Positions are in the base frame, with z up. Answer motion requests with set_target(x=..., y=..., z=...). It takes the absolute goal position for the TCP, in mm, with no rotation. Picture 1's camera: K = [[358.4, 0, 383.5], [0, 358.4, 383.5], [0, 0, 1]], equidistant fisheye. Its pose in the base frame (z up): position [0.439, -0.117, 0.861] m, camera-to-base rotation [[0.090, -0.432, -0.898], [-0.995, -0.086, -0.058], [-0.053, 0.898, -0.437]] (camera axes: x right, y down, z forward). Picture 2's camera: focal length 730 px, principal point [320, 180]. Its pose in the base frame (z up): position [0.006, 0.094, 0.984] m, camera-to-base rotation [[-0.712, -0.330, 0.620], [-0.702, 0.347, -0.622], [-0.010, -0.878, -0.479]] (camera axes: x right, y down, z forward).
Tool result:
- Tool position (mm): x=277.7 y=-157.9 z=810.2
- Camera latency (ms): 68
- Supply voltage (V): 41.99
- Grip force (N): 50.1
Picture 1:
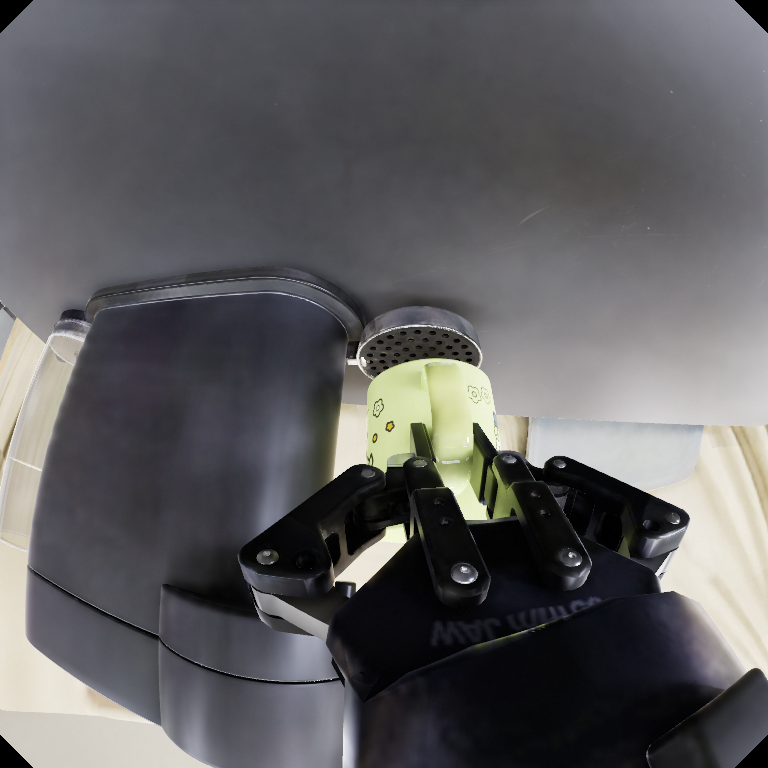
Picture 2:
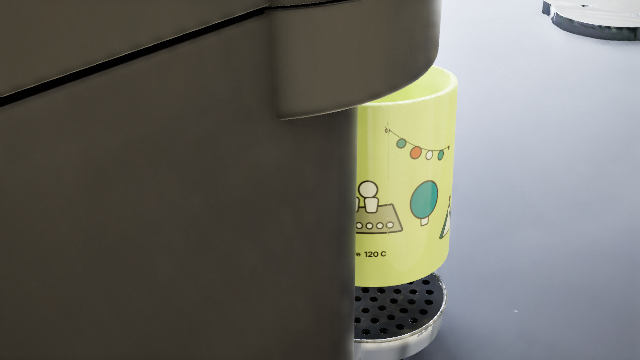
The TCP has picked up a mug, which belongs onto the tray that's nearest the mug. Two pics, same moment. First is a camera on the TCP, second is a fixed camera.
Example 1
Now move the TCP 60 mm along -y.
set_target(x=277.7, y=-217.9, z=810.2)
